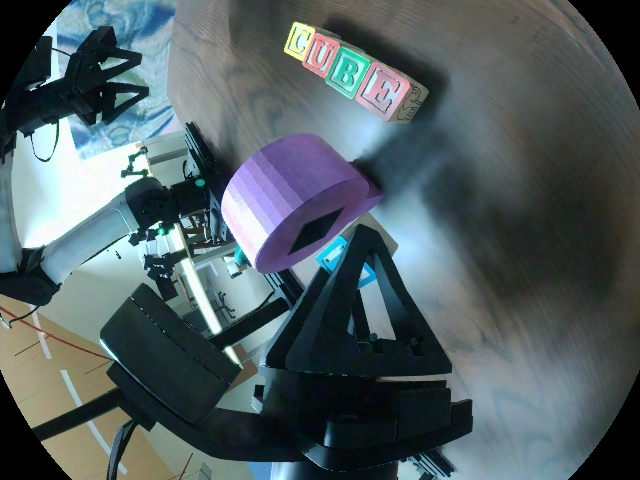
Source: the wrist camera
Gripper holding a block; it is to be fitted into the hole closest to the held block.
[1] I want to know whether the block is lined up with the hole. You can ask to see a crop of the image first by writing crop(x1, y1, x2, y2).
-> crop(260, 170, 400, 310)
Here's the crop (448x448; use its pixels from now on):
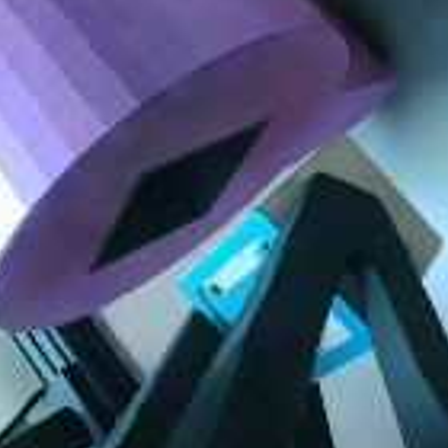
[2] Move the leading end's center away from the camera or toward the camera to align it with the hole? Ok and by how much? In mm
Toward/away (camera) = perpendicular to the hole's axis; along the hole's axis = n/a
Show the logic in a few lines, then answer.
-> Leading end at [257, 205], hole at [178, 197]
Gap along the axis ≈ 12.5 mm
Pushed straight in, it lands at [215, 155]
Its miss has a component of 8.7 px toward the camera
Scale that way ≈ 1.58 px/mm
Offset = 8.7 / 1.58 = 5.5 mm
Answer: away, 5.5 mm
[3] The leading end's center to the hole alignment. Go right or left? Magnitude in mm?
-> left, 10.4 mm
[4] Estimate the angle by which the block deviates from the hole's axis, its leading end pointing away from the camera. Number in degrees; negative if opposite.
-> -12
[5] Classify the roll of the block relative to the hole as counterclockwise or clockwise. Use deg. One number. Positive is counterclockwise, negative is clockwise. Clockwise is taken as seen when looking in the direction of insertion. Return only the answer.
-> -1
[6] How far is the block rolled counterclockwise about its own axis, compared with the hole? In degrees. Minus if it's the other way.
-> -1
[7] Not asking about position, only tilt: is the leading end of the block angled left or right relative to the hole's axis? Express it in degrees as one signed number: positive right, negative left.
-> -4
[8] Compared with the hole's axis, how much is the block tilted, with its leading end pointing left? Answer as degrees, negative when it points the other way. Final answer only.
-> 4
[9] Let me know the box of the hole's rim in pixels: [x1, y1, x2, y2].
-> [95, 123, 264, 268]
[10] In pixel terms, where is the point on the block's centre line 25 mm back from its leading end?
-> [349, 305]
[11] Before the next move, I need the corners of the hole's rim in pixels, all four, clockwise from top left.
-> [143, 175], [264, 123], [205, 213], [95, 268]
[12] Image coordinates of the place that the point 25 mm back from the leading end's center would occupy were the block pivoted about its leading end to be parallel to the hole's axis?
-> [344, 312]
